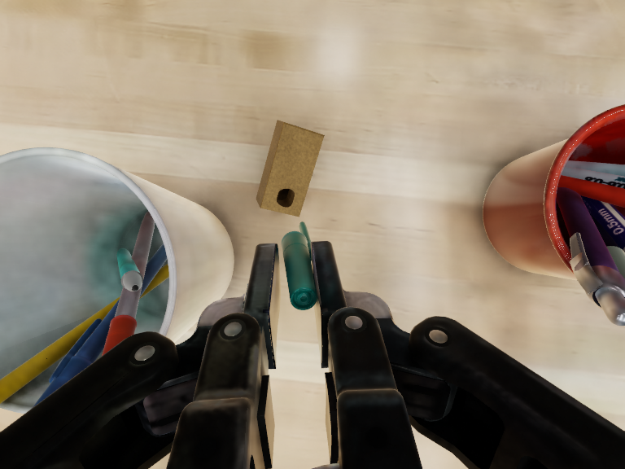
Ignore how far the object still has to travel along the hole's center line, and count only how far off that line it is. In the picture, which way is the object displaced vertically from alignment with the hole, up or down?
Down
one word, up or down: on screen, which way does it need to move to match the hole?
up
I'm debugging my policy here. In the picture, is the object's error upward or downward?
Downward
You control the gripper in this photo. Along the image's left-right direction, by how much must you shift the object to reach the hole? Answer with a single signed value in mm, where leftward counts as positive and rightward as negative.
+0.8 mm
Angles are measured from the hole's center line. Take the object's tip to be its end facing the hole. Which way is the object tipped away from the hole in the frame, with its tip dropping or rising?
rising
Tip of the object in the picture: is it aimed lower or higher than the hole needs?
higher
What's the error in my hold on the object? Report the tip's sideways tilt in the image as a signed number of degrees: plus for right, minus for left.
9°
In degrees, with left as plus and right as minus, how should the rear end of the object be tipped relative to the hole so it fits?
-9°
